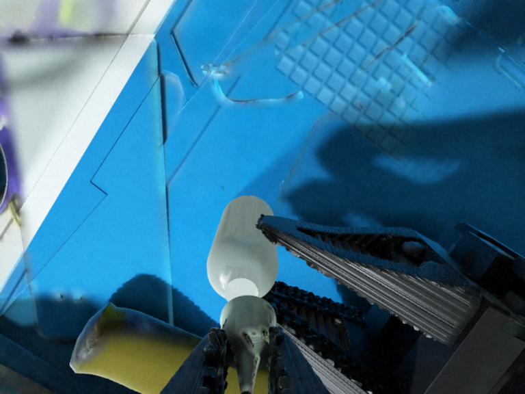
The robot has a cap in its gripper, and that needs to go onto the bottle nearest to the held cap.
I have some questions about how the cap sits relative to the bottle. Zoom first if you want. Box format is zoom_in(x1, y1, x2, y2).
zoom_in(130, 174, 350, 394)
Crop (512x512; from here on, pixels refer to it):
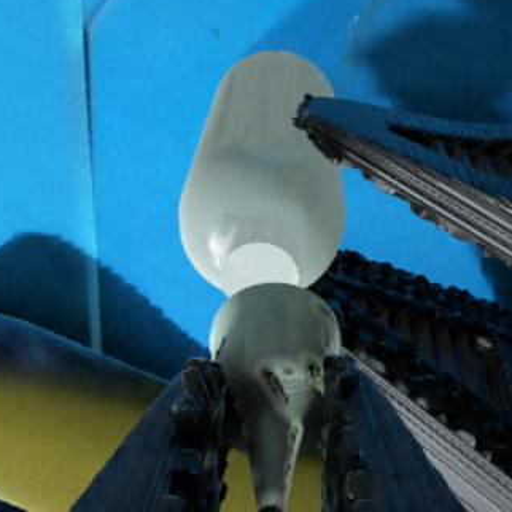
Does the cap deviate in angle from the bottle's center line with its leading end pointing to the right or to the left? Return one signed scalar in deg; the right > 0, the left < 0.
-1
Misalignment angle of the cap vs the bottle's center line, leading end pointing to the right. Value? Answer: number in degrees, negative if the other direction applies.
-1
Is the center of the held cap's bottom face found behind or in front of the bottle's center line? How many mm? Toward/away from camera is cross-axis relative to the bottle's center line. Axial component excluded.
4.6 mm in front
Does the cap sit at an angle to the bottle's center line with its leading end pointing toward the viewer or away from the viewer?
toward
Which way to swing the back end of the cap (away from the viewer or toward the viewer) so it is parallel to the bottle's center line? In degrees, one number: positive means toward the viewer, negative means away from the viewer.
8
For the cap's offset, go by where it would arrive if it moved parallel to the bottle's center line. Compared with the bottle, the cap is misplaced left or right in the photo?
Right
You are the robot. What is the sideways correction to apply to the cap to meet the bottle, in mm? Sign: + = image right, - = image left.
-2.6 mm
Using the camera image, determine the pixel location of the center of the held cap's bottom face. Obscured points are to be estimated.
(275, 334)
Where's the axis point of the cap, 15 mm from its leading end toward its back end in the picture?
(272, 437)
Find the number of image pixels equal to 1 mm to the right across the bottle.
7.2
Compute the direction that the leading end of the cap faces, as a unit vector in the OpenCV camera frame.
[-0.01, -0.39, 0.92]
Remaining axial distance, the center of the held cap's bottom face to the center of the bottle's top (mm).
20.7 mm
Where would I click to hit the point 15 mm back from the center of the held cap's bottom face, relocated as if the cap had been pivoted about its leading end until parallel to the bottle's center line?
(270, 420)
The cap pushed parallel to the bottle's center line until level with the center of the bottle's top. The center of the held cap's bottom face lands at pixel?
(280, 249)
